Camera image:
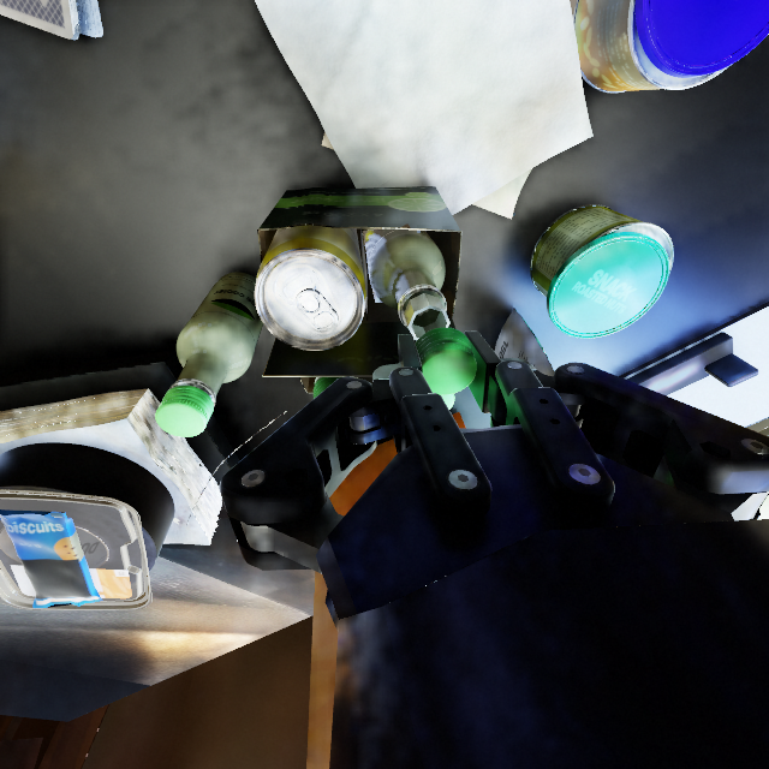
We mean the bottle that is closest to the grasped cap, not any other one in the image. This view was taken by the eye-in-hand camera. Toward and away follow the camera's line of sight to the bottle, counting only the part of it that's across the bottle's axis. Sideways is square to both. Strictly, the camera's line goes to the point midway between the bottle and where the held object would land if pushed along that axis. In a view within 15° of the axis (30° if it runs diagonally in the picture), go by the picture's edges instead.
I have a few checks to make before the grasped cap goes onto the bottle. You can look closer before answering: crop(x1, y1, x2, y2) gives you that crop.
crop(370, 290, 500, 420)
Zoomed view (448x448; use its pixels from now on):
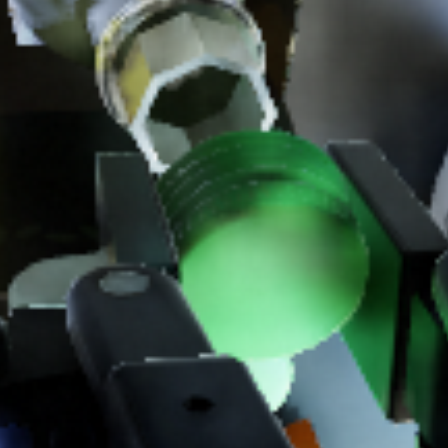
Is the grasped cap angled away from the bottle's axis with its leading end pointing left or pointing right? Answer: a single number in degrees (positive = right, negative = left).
4.3
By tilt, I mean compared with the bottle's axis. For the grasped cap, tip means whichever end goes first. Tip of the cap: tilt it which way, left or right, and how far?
4.3° to the left
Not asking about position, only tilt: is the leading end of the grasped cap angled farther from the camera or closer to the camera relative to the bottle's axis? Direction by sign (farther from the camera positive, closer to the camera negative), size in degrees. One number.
-2.5
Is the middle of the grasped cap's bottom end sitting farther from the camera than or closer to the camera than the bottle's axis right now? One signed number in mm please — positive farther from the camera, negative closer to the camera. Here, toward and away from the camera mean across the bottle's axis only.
2
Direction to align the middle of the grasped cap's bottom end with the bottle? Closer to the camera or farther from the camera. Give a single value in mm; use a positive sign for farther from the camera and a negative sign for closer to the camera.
-2
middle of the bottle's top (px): (203, 122)
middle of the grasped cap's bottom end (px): (242, 206)
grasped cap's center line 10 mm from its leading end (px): (256, 253)
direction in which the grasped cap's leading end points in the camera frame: [-0.05, -0.66, 0.75]
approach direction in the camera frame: [-0.10, -0.60, 0.79]
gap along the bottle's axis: 19 mm
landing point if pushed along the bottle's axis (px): (211, 135)
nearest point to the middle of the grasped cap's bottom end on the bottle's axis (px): (233, 193)
